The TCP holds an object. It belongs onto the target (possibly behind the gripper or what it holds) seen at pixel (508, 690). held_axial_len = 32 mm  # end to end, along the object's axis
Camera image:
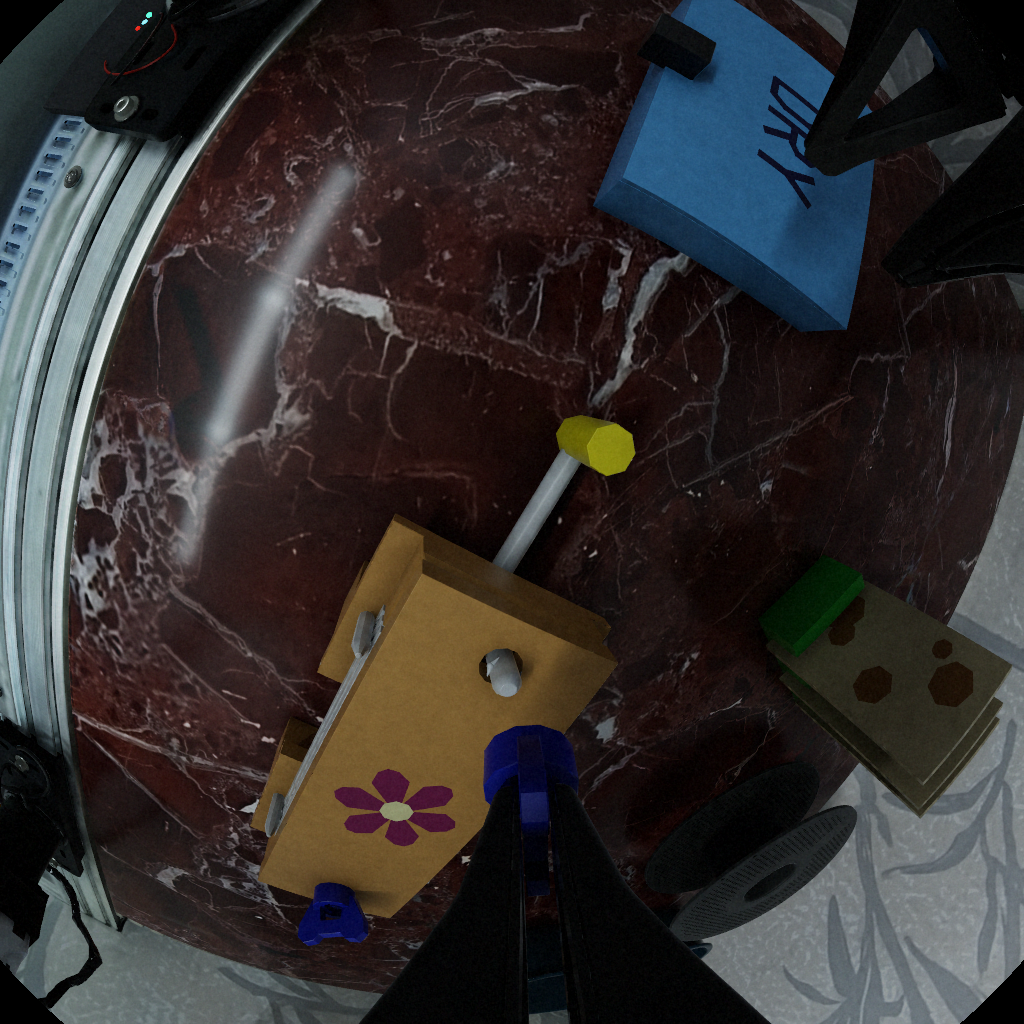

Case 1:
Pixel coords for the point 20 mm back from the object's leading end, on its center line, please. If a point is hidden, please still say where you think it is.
(533, 818)
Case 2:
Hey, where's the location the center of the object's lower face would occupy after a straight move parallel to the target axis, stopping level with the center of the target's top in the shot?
(507, 680)
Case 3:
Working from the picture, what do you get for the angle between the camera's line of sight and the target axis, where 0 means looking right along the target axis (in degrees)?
38
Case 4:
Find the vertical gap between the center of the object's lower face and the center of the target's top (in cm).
3.2
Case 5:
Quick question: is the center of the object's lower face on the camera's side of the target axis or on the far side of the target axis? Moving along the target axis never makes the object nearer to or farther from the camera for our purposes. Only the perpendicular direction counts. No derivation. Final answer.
Camera's side
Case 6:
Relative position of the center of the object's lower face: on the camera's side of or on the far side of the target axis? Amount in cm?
0.4 cm to the camera's side
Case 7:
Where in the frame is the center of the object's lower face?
(528, 754)
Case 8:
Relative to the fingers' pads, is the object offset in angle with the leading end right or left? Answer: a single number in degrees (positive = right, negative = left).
0
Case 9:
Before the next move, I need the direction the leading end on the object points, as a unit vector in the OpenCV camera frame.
[-0.02, -0.28, 0.96]
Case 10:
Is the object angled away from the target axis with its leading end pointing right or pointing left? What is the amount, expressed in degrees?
8° right
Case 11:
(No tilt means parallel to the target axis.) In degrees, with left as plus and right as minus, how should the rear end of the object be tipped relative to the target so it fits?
-8°
